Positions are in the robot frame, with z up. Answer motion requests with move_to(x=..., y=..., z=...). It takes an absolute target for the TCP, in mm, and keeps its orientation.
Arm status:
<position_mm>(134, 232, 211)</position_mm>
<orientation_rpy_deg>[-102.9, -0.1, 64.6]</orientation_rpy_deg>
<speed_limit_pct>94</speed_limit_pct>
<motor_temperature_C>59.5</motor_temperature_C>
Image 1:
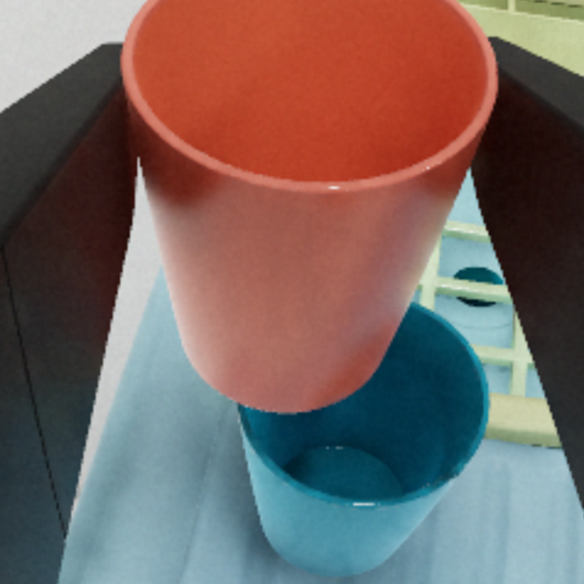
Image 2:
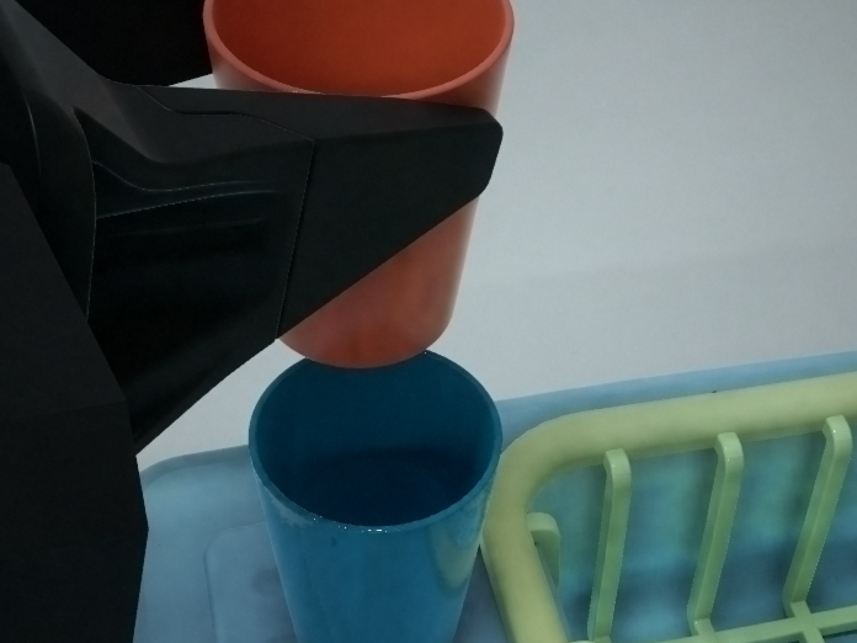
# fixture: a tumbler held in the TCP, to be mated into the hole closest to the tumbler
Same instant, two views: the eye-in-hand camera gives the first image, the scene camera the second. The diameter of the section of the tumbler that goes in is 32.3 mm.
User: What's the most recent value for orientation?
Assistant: [-102.9, -0.1, 64.6]
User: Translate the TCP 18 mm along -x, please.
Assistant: move_to(x=116, y=232, z=211)
